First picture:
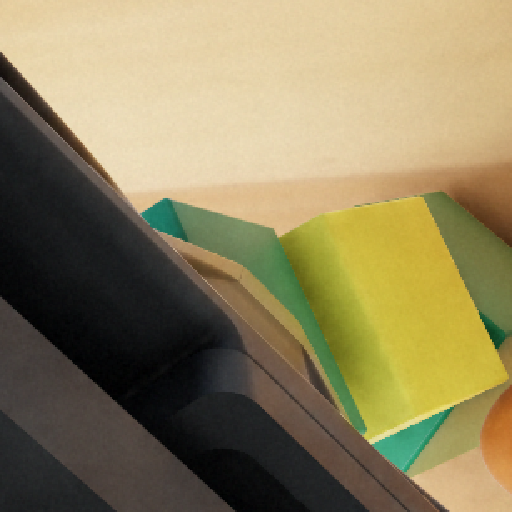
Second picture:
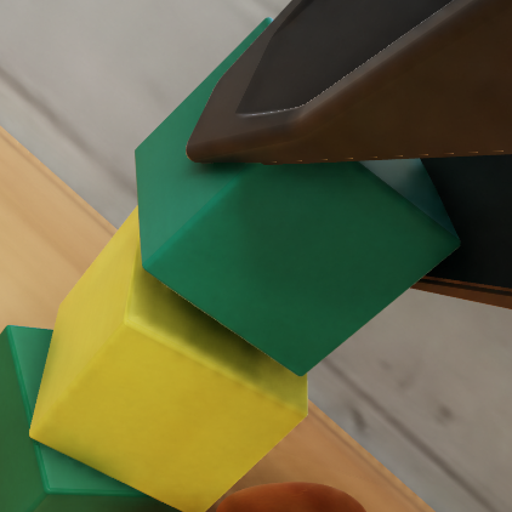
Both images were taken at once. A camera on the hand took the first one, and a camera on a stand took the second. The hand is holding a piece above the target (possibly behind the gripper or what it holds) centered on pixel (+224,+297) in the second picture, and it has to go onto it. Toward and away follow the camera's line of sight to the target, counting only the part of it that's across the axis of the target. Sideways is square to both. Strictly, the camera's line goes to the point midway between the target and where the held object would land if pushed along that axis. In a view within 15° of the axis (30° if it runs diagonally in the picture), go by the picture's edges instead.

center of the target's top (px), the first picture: [279, 359]
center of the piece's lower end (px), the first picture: [229, 379]
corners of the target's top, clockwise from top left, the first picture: [152, 306], [321, 210], [418, 417], [240, 501]
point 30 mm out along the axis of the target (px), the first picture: [148, 399]
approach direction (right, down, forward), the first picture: [0.56, -0.12, 0.82]
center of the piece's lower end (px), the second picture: [212, 259]
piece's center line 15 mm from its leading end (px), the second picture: [286, 191]
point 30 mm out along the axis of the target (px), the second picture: [348, 159]
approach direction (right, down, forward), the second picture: [-0.47, 0.69, 0.55]
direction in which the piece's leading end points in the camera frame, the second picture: [-0.64, 0.67, 0.38]
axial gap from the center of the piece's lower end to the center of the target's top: 5 mm
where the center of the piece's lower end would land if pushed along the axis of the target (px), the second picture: [194, 280]
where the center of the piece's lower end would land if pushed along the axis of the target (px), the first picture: [249, 373]
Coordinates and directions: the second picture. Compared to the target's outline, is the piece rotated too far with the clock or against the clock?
against
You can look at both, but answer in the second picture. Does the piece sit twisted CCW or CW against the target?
It sits twisted 4° CCW.
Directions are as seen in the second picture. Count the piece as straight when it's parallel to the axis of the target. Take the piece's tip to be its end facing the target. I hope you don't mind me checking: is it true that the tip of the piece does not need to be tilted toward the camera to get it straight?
Yes
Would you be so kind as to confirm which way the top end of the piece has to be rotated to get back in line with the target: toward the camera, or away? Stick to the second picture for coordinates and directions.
Toward
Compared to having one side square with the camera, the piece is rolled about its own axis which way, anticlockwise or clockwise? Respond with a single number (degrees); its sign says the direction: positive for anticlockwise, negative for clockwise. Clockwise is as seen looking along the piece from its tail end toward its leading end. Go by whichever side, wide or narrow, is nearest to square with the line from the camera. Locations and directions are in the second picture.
30
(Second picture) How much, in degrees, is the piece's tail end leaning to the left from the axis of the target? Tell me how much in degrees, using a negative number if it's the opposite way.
-6
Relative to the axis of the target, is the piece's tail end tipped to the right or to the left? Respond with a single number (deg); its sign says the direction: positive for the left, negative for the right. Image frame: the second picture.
-6
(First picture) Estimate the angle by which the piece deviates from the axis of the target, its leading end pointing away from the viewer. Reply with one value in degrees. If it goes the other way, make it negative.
9
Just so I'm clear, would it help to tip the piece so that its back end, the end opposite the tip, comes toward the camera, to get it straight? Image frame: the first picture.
No
